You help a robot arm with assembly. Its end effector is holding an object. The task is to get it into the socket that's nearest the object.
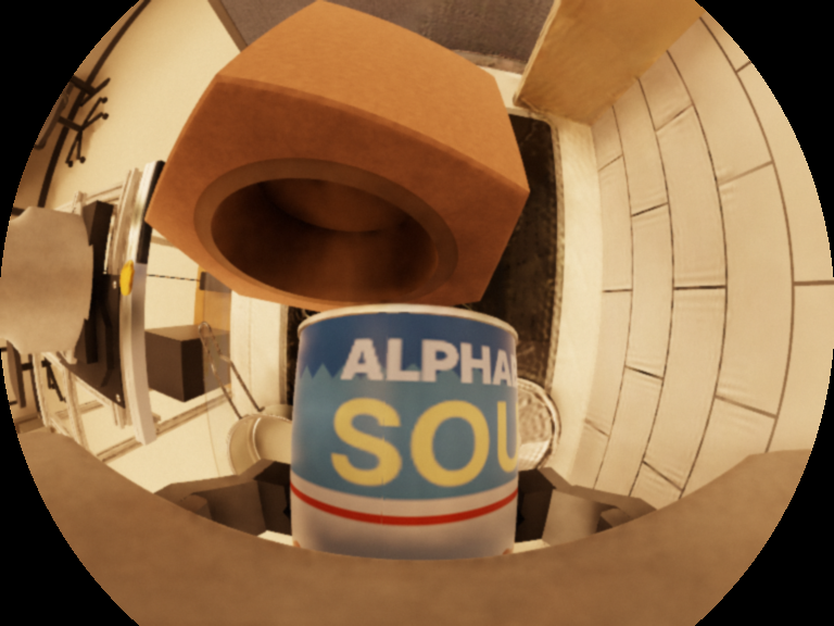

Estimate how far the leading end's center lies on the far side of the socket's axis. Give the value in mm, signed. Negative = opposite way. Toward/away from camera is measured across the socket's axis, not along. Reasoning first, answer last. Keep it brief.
Leading end at (407, 343), socket at (320, 260)
Gap along the axis ≈ 21.3 mm
Pushed straight in, it lands at (411, 279)
Its miss has a component of 8.4 px away from the camera
Scale that way ≈ 1.42 px/mm
Offset = 8.4 / 1.42 = 5.9 mm
=> 5.9
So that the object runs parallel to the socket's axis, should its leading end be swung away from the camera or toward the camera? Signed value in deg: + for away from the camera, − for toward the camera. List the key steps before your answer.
If it were straight, the object would be seen about 77° from end-on
It's seen about 76° from end-on
Its tail end leans 77 - 76 = 1° toward the camera, so its leading end points away from the camera
=> -1
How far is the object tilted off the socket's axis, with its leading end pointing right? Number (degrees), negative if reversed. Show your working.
Leading end at (407, 343)
50 mm back along its center line: (403, 507)
If it were straight, that would be at (399, 505)
The difference has a component of 3.4 px right
At about 3.38 px/mm, that's 3.4 / 3.38 = 1.0 mm
Its tail end leans asin(1.0 / 50) = 1° that way, so its leading end points left
=> -1
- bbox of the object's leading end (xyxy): [298, 302, 517, 362]
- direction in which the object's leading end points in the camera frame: [0.02, -0.94, 0.34]
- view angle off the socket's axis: 63 degrees
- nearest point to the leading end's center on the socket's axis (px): (308, 327)
